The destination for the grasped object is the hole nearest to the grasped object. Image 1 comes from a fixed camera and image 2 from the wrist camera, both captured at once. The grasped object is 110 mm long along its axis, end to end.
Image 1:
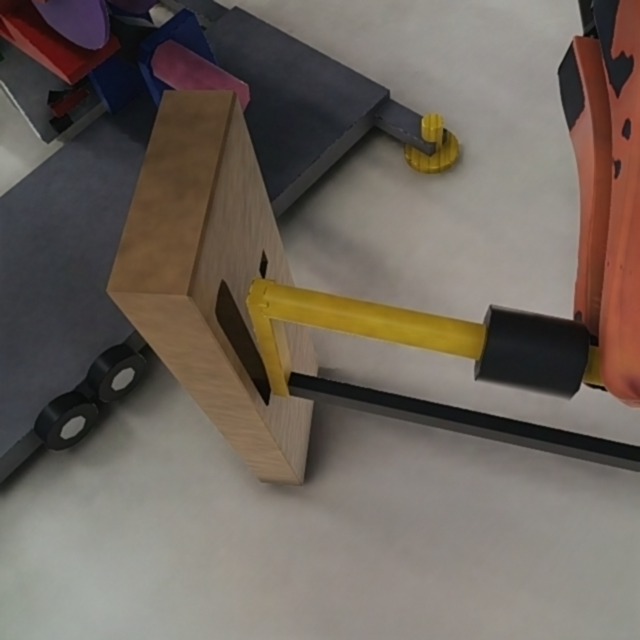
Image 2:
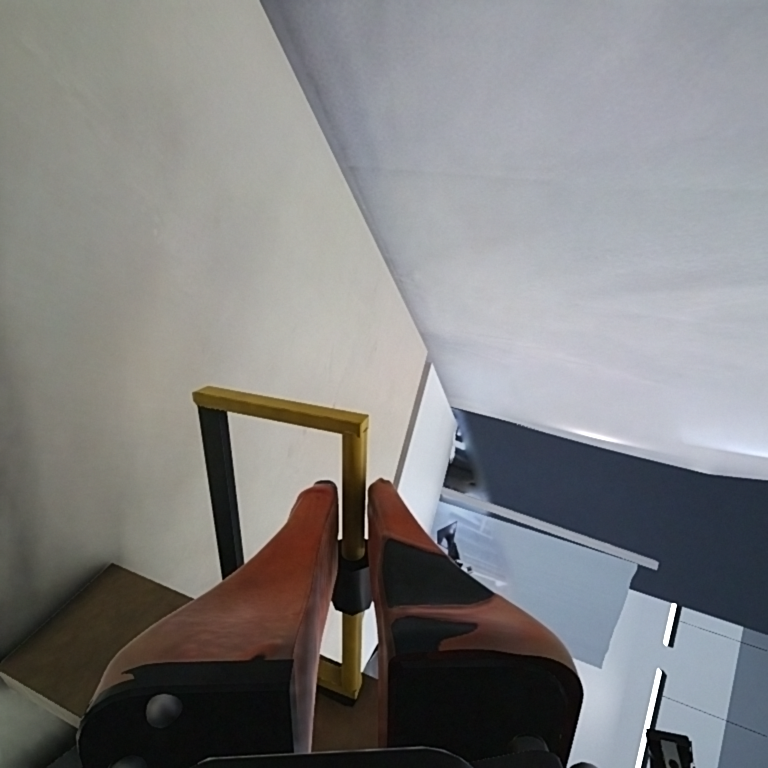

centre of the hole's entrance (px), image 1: (248, 352)
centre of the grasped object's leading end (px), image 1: (264, 345)
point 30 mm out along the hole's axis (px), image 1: (375, 360)
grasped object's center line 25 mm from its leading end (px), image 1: (370, 367)
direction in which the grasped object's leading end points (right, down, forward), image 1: [-0.97, -0.20, 0.13]
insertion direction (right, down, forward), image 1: [-0.99, -0.05, 0.16]
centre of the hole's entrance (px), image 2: (290, 665)
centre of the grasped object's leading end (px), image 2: (292, 665)
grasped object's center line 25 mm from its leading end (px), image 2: (289, 618)
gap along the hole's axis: 4.1 mm
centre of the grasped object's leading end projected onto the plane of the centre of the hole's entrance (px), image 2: (292, 670)
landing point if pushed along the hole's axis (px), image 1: (247, 344)
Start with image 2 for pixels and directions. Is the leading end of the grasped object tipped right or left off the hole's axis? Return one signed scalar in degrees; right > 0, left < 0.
0
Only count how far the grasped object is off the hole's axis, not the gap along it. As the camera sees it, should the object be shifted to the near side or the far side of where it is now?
the far side
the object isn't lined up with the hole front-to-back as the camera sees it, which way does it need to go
back, away from the camera
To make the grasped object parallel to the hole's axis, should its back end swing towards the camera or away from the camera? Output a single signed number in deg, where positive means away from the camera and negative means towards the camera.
-8
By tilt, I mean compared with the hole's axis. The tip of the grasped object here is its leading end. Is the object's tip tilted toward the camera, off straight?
Yes.
